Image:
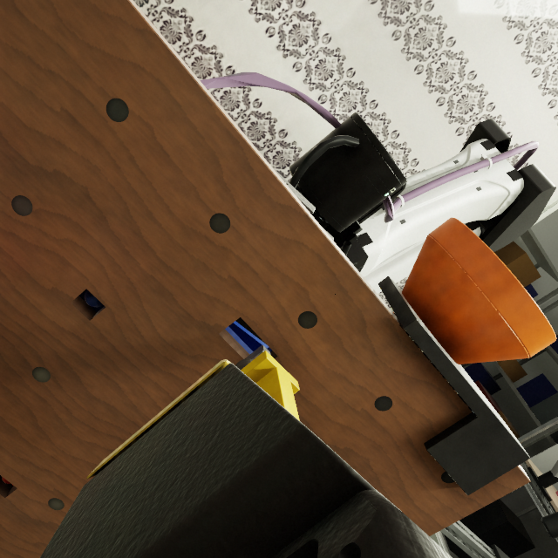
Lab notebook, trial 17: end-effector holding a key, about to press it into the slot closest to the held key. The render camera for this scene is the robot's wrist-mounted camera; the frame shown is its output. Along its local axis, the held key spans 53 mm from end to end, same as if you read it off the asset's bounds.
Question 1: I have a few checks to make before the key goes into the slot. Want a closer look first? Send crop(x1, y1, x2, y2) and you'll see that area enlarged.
crop(180, 270, 320, 410)
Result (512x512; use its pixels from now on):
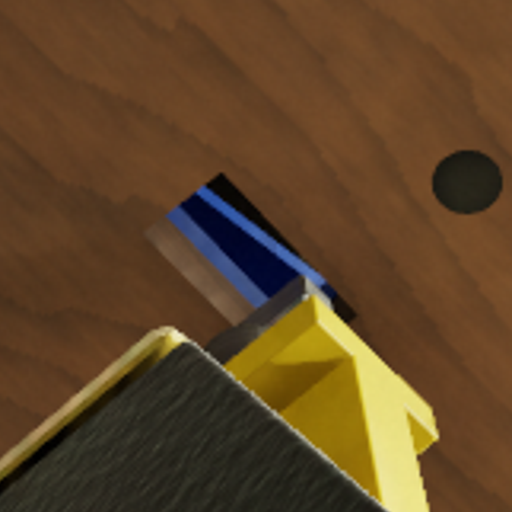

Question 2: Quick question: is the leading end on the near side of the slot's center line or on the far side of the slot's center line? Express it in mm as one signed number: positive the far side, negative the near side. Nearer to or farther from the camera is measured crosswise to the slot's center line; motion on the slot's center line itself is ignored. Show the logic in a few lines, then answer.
Leading end at [245, 345], slot at [251, 274]
Gap along the axis ≈ 7.1 mm
Pushed straight in, it lands at [251, 301]
Its miss has a component of 26.5 px to the far side
Scale that way ≈ 10.09 px/mm
Offset = 26.5 / 10.09 = 2.6 mm
Final answer: 2.6

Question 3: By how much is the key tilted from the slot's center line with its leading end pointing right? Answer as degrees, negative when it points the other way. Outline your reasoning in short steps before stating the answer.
Leading end at [245, 345]
10 mm back along its center line: [250, 411]
If it were straight, that would be at [234, 413]
The difference has a component of 15.8 px right
At about 12.77 px/mm, that's 15.8 / 12.77 = 1.2 mm
Its back end leans asin(1.2 / 10) = 7° that way, so its leading end points left
Final answer: -7

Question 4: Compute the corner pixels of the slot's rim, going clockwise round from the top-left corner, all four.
[144, 232], [221, 173], [356, 315], [280, 370]

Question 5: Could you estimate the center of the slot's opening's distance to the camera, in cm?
15.5 cm

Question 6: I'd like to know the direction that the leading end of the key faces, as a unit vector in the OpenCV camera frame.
[-0.11, -0.36, 0.93]

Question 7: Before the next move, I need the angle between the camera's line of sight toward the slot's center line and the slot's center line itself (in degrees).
30
